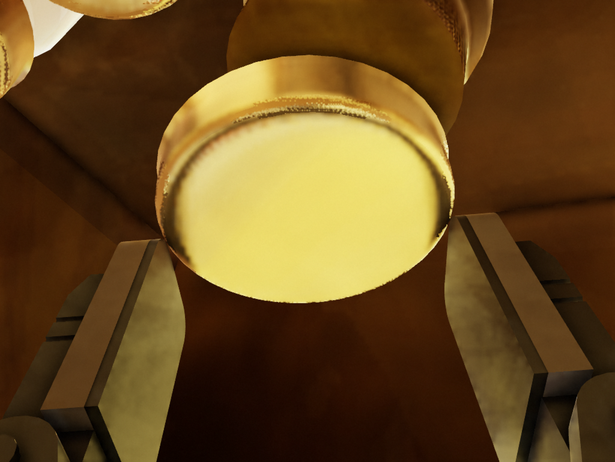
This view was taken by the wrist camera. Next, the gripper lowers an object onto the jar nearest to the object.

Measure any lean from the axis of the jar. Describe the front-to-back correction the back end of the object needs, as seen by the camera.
Leaning away from the camera

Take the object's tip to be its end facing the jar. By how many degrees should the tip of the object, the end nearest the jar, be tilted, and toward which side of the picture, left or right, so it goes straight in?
16° to the right

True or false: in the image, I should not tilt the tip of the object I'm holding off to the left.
True

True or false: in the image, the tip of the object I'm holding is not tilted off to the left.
False

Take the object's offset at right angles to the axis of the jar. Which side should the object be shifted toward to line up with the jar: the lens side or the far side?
the lens side

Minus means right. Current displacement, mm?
0.8 mm

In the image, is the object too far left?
Yes

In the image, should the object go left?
No
